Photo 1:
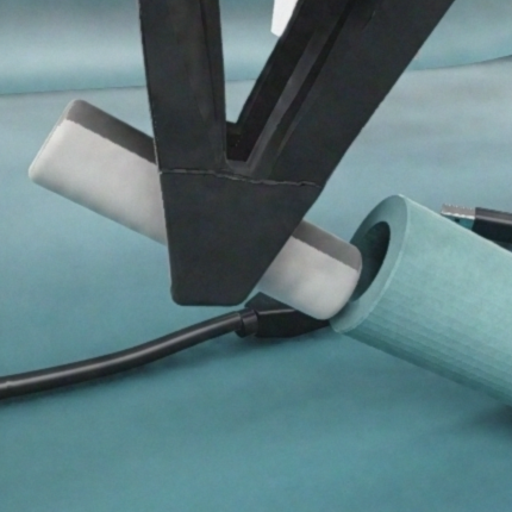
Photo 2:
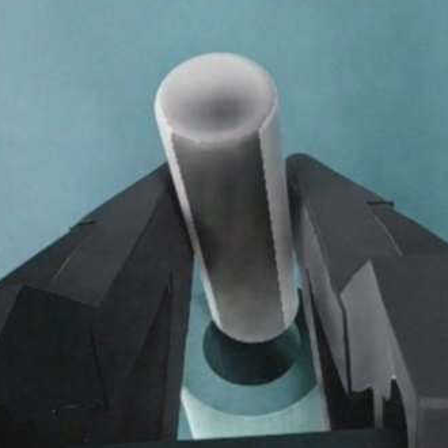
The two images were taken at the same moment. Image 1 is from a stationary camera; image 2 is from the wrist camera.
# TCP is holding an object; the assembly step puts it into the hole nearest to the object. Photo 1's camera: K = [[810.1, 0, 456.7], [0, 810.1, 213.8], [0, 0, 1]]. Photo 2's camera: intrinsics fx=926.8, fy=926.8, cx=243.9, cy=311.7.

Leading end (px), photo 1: (342, 285)
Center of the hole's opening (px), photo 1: (365, 261)
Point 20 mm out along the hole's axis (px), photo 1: (275, 217)
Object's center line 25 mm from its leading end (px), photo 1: (230, 227)
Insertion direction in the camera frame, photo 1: [0.80, 0.43, 0.41]
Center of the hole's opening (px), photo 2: (251, 342)
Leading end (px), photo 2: (255, 307)
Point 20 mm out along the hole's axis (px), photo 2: (243, 284)
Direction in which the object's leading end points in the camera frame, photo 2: [0.09, 0.46, 0.88]
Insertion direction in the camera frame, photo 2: [0.07, 0.51, 0.86]
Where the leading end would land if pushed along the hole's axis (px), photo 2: (255, 310)
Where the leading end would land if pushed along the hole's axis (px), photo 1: (348, 288)

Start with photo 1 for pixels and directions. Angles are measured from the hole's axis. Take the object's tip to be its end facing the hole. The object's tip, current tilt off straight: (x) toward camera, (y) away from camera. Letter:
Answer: y

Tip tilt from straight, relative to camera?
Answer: 2° away from the camera.

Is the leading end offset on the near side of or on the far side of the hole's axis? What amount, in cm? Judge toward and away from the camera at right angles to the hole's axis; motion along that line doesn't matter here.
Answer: Far side, 0.3 cm

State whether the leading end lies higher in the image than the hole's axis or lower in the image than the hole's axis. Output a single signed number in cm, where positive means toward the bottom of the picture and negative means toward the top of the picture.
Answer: 0.6

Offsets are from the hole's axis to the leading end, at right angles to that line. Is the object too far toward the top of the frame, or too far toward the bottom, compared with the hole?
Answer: Too far toward the bottom

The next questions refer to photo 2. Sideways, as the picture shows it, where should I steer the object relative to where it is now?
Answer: Further left

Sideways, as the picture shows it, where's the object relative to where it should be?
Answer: Too far right
